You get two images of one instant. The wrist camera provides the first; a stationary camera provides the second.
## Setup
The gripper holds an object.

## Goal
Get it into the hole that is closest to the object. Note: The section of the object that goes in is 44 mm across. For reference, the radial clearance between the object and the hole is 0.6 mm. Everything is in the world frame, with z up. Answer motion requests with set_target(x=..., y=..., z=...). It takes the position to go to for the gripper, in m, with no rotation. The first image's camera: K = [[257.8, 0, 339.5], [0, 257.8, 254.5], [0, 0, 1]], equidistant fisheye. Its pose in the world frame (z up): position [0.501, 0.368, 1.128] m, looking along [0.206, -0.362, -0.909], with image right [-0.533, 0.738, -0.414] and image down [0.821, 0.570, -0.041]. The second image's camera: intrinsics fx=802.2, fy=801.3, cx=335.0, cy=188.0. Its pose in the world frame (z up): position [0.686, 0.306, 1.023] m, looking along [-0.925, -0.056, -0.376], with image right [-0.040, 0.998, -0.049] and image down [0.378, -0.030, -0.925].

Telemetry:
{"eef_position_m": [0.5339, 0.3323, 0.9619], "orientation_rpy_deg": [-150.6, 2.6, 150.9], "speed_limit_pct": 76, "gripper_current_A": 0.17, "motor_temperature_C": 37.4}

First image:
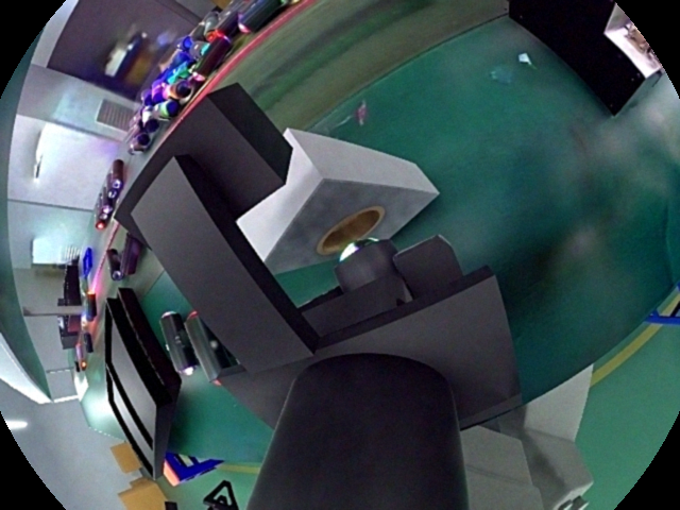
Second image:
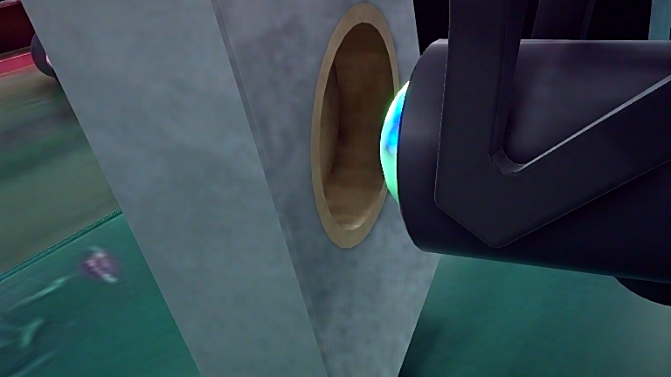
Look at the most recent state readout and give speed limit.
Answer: 76%

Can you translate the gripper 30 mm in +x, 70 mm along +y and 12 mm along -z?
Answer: set_target(x=0.5639, y=0.4023, z=0.9499)

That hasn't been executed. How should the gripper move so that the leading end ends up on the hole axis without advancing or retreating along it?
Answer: set_target(x=0.5313, y=0.3333, z=0.9640)
